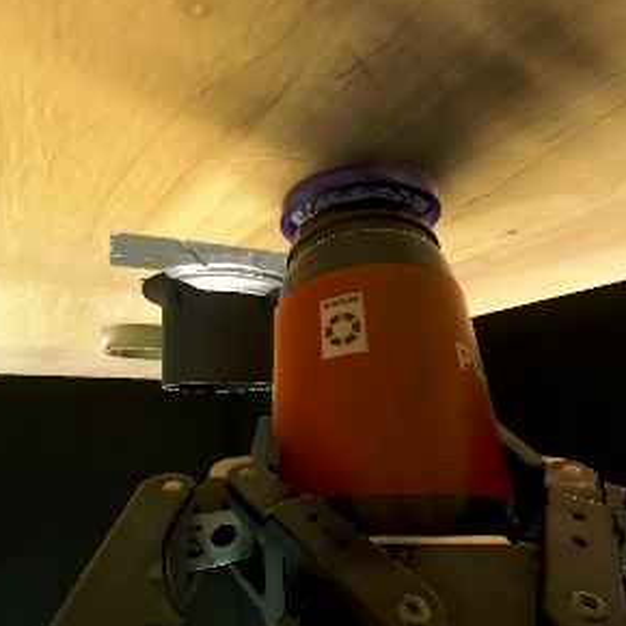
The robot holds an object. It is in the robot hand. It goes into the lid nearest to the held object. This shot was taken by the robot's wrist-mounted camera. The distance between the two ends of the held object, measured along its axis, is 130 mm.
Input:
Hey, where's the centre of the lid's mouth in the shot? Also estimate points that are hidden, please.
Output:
(357, 224)
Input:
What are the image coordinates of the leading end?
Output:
(359, 247)
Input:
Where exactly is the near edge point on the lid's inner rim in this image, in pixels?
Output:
(355, 188)
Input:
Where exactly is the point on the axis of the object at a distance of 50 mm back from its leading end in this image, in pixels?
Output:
(371, 354)
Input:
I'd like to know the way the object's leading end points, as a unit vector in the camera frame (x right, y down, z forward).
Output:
[0.00, -0.88, 0.48]
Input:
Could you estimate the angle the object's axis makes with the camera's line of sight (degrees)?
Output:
51.3°
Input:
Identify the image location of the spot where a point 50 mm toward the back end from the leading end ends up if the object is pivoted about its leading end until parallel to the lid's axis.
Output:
(367, 365)
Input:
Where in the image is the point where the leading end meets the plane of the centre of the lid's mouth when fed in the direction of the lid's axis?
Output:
(358, 225)
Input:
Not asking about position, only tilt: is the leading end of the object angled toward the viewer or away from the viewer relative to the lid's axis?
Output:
Away
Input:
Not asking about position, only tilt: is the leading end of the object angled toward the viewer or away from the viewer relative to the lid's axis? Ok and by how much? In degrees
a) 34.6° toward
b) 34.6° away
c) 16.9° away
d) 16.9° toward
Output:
c
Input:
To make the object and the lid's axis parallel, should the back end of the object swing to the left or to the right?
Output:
Left
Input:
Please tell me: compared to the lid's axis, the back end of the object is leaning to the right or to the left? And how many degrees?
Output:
Right, 1.9°
